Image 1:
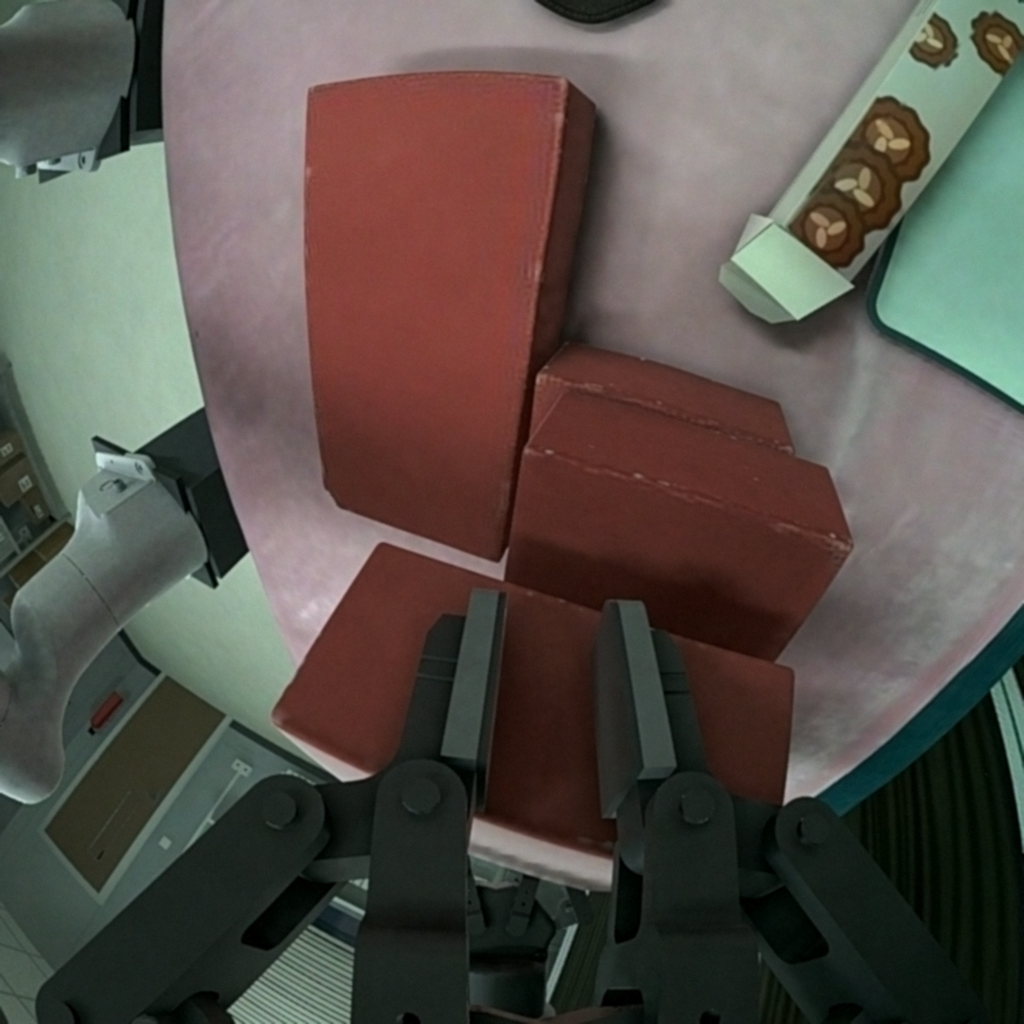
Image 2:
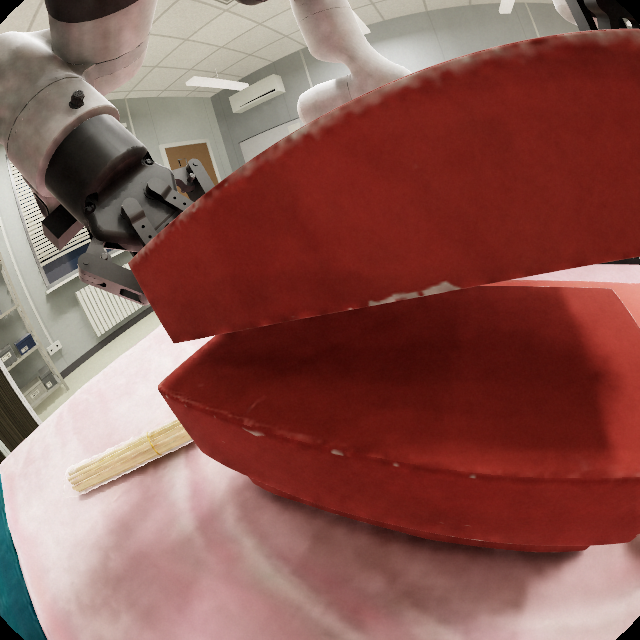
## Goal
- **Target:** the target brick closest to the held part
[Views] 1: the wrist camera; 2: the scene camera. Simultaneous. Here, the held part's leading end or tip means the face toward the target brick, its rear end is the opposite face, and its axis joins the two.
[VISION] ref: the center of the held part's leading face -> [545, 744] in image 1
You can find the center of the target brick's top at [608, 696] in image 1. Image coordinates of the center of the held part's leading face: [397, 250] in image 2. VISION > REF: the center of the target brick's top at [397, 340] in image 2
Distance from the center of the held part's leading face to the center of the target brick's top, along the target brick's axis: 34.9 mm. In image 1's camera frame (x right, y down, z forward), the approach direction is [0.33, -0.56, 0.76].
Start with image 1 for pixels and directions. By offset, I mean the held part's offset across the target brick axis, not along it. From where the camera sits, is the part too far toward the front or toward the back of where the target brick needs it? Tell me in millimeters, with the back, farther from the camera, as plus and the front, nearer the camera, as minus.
-1 mm
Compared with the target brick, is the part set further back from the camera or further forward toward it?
Further forward
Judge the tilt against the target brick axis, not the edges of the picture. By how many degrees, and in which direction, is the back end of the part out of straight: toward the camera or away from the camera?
10°, away from the camera
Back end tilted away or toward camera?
away
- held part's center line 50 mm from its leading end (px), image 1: [507, 849]
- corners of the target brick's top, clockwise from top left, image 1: [510, 443], [858, 546], [649, 808], [478, 754]
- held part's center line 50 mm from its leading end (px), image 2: [354, 146]
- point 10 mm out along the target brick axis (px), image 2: [394, 321]
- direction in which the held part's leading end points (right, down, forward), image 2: [0.41, 0.84, 0.35]
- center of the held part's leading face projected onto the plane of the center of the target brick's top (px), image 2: [408, 317]
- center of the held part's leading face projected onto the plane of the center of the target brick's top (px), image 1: [566, 683]
